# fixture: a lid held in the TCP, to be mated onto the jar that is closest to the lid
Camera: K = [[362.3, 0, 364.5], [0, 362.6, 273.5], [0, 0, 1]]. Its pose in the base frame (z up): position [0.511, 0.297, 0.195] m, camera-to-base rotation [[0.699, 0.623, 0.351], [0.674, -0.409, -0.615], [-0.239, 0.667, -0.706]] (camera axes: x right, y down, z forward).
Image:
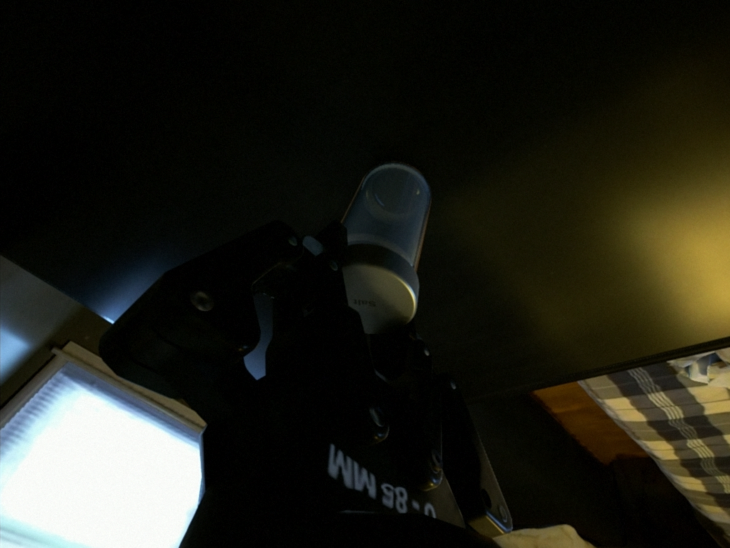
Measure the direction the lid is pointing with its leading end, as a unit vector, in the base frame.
[-0.04, -0.04, -1.00]
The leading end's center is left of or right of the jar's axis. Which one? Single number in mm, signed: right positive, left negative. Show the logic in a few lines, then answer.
Leading end at (370,281), jar at (367,274)
Gap along the axis ≈ 3.9 mm
Pushed straight on, it lands at (371,275)
Its miss has a component of 4.6 px right
Scale that way ≈ 2.16 px/mm
Offset = 4.6 / 2.16 = 2.1 mm
Answer: +2.1
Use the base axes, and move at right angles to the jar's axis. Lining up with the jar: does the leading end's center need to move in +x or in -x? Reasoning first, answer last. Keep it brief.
Move right ≈ -2.1 mm, along [0.86, 0.51, 0.00]
Move away from the camera ≈ 0.0 mm, along [0.51, -0.86, 0.00]
x: -2.1 × 0.86 + 0.0 × 0.51 = -1.8 mm
Answer: -x
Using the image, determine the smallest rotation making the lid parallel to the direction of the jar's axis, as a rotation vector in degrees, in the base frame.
[2, -2, 0]
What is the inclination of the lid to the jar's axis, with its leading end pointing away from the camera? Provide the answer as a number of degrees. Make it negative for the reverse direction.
+1
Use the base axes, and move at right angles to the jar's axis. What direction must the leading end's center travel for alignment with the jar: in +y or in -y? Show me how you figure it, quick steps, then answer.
Move right ≈ -2.1 mm, along [0.86, 0.51, 0.00]
Move away from the camera ≈ 0.0 mm, along [0.51, -0.86, 0.00]
y: -2.1 × 0.51 + 0.0 × -0.86 = -1.1 mm
Answer: -y
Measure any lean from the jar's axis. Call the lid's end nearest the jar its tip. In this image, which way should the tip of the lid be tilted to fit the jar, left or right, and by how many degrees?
Right, 3 degrees
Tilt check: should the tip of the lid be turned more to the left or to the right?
right
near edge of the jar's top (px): (378,241)
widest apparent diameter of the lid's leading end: 98 px
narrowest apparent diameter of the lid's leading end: 69 px
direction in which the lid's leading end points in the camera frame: [0.18, -0.67, 0.72]
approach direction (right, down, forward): [0.24, -0.67, 0.71]
